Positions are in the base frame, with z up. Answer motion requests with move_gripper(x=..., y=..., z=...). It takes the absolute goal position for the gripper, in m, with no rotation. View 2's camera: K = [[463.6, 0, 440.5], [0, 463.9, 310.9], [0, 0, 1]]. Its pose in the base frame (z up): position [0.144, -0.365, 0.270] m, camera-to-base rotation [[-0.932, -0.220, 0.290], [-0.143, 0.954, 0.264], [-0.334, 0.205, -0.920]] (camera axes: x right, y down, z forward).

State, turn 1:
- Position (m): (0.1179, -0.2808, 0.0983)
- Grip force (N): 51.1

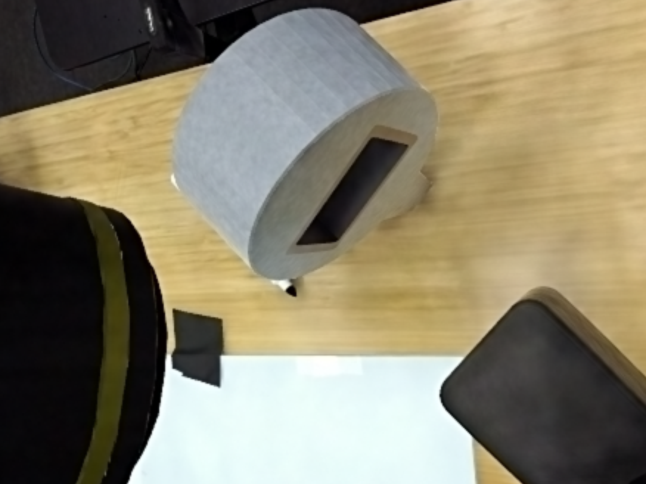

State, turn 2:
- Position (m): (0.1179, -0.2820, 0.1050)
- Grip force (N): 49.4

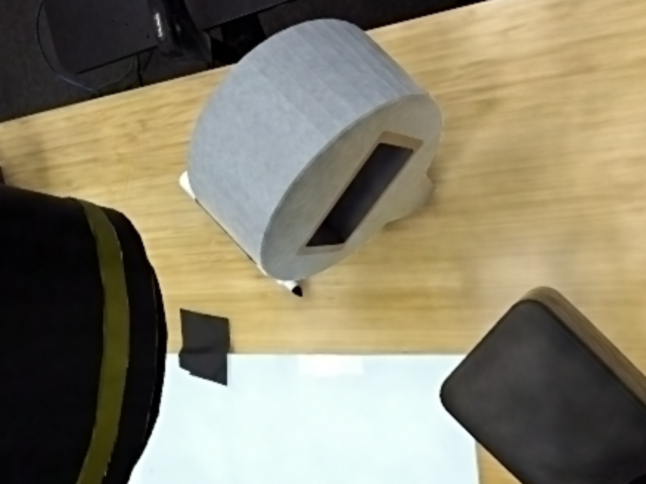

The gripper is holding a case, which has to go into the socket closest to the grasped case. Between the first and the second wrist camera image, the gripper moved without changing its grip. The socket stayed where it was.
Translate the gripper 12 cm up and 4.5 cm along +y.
move_gripper(x=0.1179, y=-0.2370, z=0.2250)
